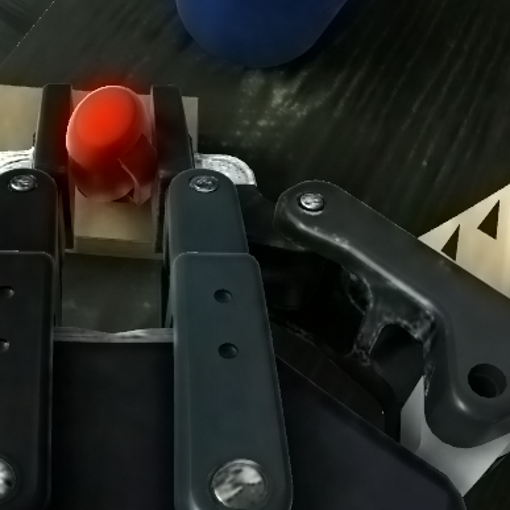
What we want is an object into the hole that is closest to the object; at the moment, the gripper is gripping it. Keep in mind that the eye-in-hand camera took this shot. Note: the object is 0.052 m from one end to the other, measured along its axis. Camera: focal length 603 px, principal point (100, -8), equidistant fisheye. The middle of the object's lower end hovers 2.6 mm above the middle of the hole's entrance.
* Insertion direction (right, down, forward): [0.06, 0.55, 0.83]

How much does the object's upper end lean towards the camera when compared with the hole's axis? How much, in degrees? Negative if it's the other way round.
6

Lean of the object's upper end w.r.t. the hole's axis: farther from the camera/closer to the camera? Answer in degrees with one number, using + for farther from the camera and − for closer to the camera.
-6
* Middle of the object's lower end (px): (117, 171)

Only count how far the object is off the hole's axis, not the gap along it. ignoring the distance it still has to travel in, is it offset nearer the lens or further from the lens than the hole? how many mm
nearer the lens, 2.0 mm

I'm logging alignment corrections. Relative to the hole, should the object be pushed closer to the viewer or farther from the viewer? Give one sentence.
It should be pushed farther from the viewer.
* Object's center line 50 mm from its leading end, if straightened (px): (109, 94)
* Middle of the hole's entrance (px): (116, 166)
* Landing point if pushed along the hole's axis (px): (118, 174)
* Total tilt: 6°
